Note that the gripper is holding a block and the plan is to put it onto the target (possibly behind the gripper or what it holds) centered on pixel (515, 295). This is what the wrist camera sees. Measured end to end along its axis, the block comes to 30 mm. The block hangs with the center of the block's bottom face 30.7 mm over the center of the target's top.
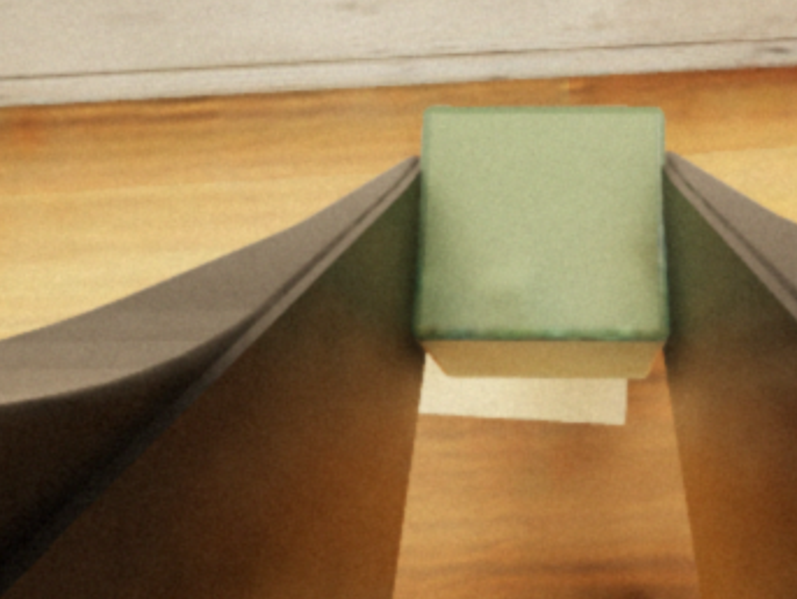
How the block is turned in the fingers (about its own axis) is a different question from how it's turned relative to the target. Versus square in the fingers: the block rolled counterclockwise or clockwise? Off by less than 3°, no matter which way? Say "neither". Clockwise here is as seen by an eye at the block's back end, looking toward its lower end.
neither
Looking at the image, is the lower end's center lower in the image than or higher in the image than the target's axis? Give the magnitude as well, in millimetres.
lower, 1.3 mm
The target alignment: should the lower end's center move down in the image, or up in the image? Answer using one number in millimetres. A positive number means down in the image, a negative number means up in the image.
-1.3
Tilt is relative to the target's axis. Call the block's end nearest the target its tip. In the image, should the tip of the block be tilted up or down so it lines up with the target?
up
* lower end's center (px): [546, 280]
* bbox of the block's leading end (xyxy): [443, 187, 649, 381]
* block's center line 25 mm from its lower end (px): [543, 229]
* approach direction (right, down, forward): [0.02, 0.18, 0.98]
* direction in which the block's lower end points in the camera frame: [0.03, 0.29, 0.96]
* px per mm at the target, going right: 5.5
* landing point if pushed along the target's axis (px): [547, 302]
